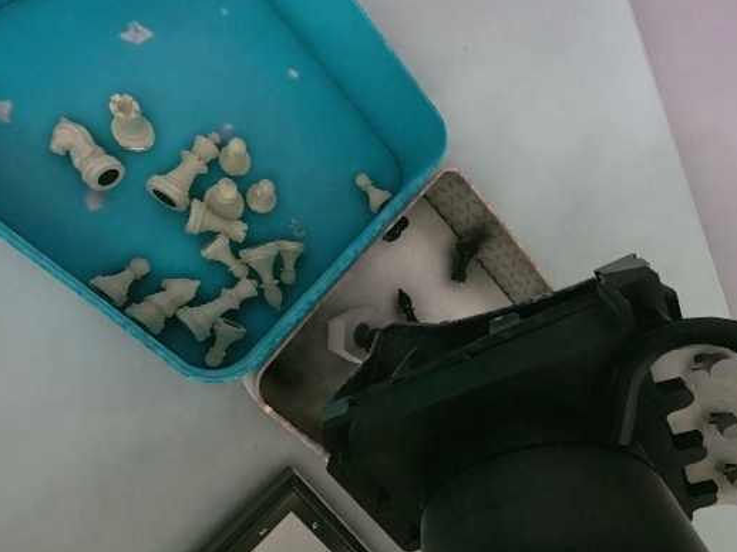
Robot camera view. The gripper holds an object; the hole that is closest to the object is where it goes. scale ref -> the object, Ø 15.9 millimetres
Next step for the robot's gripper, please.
Swing the object's rear end 3° nearer to the camera, pivoting on its leading end. Move the object 3 mm toward the top of the picture and 5 mm nearer to the camera. Then slide it straight in.
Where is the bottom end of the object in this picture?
(375, 342)
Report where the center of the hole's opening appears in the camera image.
(367, 335)
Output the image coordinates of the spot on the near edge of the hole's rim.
(353, 335)
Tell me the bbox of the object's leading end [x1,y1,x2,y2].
[362, 328, 387, 356]
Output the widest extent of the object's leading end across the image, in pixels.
28 px
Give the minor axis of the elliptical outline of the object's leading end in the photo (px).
25 px
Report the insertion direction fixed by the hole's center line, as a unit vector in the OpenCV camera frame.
[-0.45, 0.03, 0.89]
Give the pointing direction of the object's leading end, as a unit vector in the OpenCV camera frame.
[-0.50, 0.04, 0.86]
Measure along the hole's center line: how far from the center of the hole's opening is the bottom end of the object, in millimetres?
1 mm
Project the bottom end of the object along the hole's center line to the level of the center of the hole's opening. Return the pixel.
(374, 342)
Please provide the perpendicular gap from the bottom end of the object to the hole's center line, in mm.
6 mm
